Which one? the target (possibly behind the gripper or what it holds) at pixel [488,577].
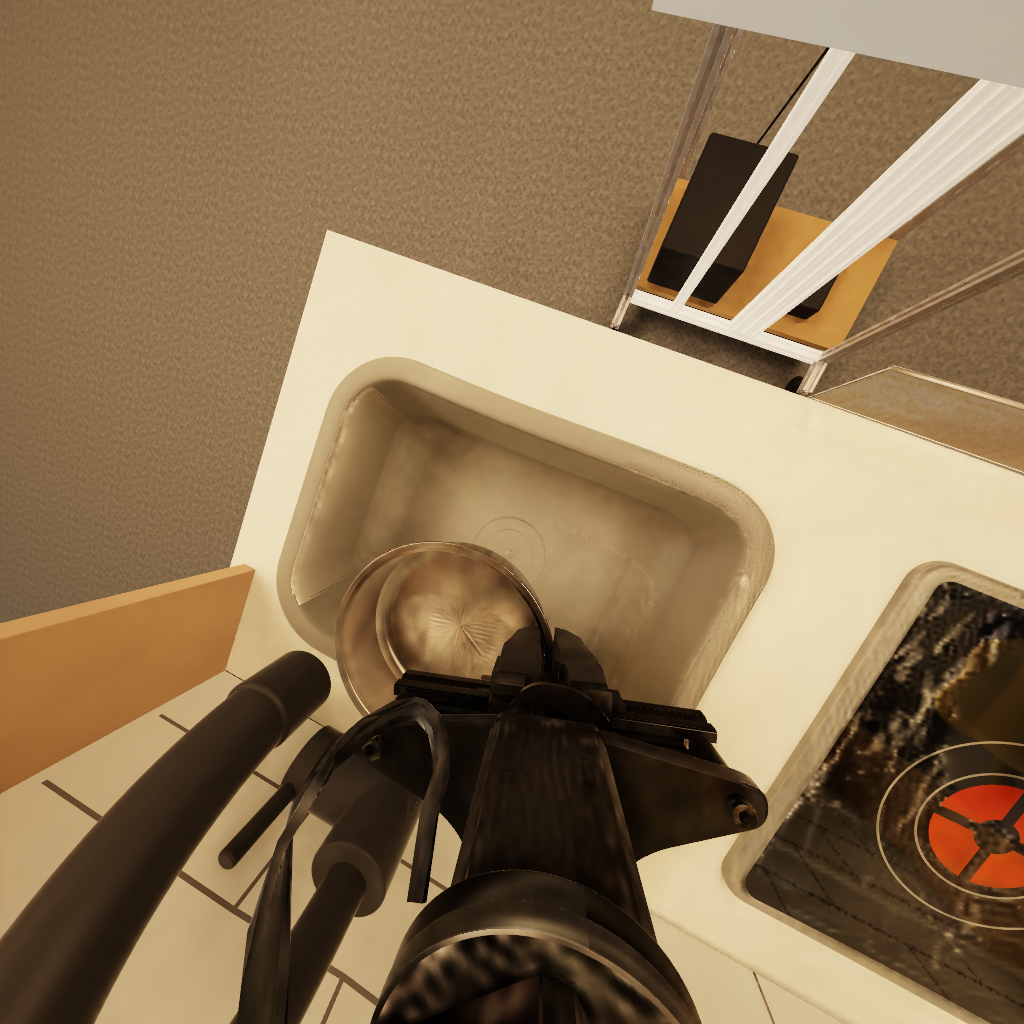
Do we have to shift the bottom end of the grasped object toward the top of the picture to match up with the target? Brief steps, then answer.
Leading end at (460, 624), target at (488, 577)
Gap along the axis ≈ 8.9 mm
Pushed straight in, it lands at (465, 617)
Its miss has a component of 40.8 px toward the bottom of the picture
Scale that way ≈ 1.8 px/mm
Offset = 40.8 / 1.8 = 22.7 mm
Final answer: yes
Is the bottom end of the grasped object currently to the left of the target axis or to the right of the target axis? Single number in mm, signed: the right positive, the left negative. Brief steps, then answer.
Leading end at (460, 624), target at (488, 577)
Gap along the axis ≈ 8.9 mm
Pushed straight in, it lands at (465, 617)
Its miss has a component of 22.8 px to the left
Scale that way ≈ 1.79 px/mm
Offset = 22.8 / 1.79 = 12.7 mm
Final answer: -12.7
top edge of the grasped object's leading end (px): (459, 543)
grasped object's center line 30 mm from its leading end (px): (437, 657)
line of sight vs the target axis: 22°
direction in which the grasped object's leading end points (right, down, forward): [0.16, -0.09, 0.98]
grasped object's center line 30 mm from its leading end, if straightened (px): (437, 656)
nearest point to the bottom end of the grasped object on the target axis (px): (484, 583)
